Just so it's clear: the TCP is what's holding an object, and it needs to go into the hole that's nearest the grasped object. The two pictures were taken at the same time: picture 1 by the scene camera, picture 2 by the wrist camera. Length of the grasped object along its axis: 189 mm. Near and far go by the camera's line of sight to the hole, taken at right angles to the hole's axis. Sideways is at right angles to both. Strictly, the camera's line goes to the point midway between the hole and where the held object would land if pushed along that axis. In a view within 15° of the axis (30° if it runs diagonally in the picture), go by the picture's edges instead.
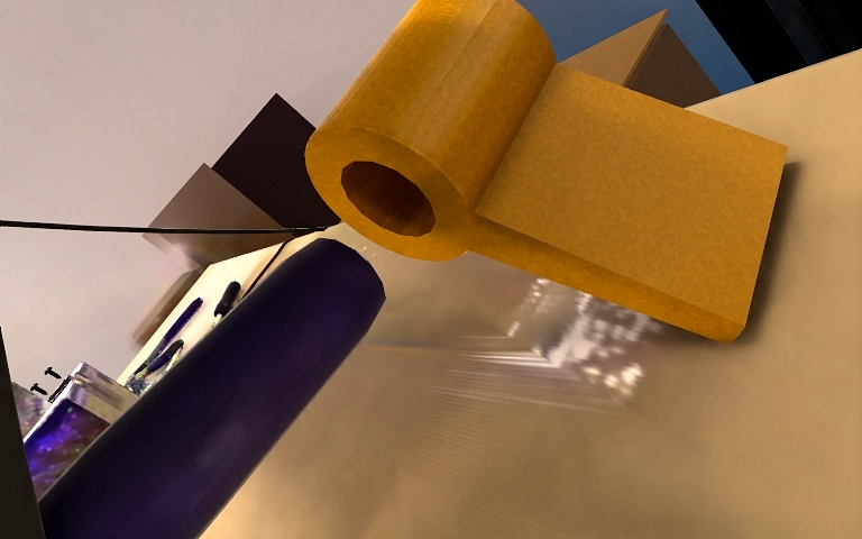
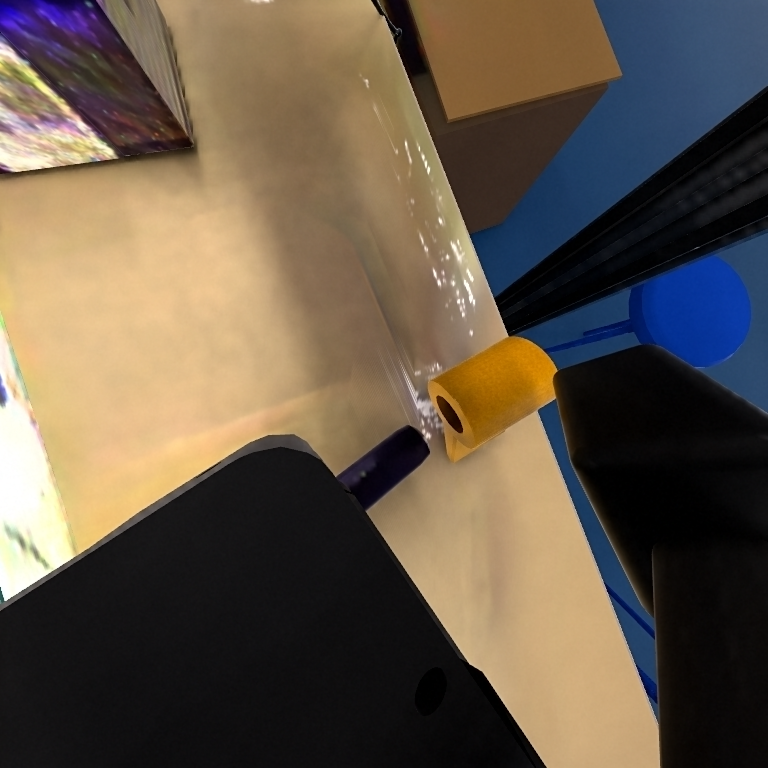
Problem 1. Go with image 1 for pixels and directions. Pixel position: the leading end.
[352, 267]

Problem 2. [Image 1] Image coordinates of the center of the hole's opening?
[387, 200]

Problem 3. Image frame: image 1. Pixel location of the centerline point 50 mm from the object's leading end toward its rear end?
[172, 466]

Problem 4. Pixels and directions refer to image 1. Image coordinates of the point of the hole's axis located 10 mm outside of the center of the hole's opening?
[366, 233]

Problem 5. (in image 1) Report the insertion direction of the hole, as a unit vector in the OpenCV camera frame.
[0.43, -0.77, 0.46]

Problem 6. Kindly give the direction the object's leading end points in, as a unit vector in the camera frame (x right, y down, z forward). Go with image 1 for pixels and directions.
[0.51, -0.64, 0.57]

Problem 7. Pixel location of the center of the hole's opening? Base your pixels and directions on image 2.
[448, 414]

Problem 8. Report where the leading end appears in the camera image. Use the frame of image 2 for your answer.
[421, 437]

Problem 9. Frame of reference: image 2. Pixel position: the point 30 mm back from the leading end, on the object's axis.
[377, 471]

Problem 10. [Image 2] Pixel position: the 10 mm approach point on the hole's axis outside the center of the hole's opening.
[433, 423]

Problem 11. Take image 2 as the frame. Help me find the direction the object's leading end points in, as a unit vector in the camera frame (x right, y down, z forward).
[0.81, -0.53, 0.27]

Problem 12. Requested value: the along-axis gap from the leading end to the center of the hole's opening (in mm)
20 mm

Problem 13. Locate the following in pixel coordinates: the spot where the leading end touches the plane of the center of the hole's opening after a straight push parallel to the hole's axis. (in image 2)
[451, 419]

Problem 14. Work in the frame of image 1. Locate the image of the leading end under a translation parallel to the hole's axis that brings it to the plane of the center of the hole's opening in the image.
[396, 198]

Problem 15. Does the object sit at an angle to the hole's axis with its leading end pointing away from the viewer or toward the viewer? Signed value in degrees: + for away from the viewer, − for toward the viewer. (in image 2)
+8

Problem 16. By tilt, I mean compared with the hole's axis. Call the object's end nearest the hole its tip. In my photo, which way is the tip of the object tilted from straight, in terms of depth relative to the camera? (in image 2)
Away from the camera

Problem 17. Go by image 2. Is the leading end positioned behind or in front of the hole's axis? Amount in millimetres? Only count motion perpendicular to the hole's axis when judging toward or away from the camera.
behind, 1 mm

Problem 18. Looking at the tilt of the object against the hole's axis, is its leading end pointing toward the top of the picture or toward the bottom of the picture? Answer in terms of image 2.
up

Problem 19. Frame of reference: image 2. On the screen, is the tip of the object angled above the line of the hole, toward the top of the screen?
Yes
